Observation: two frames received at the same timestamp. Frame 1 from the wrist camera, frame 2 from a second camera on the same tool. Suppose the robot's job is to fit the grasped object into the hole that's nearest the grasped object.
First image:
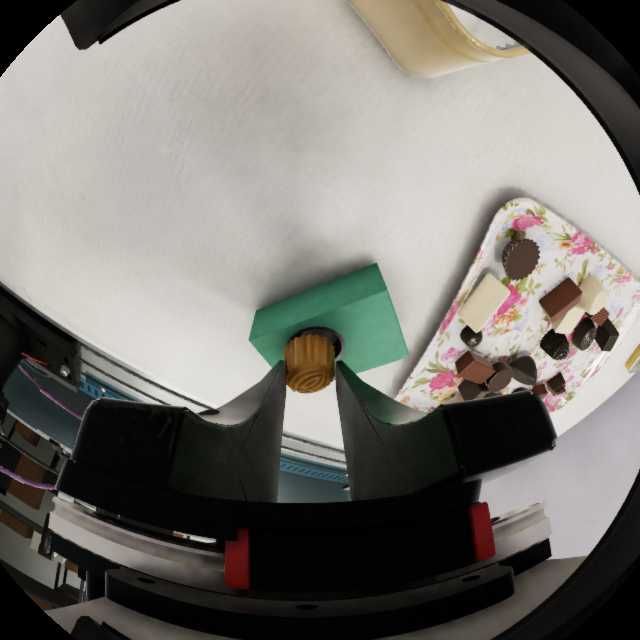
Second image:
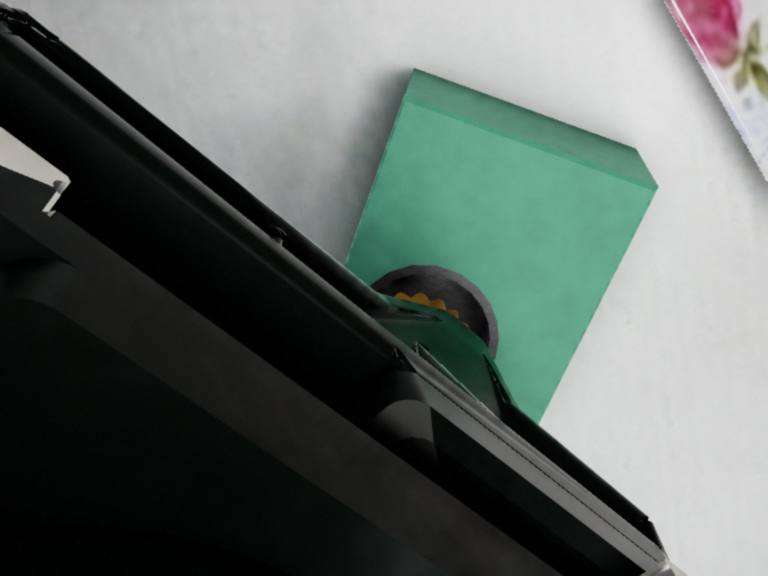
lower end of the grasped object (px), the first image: (309, 352)
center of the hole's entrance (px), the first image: (315, 349)
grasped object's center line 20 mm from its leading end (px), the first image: (309, 380)
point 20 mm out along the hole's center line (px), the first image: (315, 376)
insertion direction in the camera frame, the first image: [-0.02, -0.63, 0.77]
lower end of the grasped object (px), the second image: (411, 352)
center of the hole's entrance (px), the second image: (424, 337)
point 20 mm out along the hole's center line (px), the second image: (418, 383)
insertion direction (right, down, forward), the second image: [0.10, -0.42, 0.90]
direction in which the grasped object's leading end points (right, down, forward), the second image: [0.08, -0.41, 0.91]
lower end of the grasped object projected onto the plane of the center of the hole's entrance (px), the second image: (412, 346)
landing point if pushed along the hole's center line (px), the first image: (309, 348)
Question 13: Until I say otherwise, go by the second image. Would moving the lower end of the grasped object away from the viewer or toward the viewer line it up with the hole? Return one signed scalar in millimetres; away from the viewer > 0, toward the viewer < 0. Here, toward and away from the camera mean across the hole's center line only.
-2.7
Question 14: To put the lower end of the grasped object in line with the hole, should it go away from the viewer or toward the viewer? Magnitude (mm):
toward, 2.7 mm
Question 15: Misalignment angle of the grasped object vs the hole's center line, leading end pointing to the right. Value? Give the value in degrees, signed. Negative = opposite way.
-1
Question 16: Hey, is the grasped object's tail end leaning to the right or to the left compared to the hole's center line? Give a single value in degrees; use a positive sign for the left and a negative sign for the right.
-1
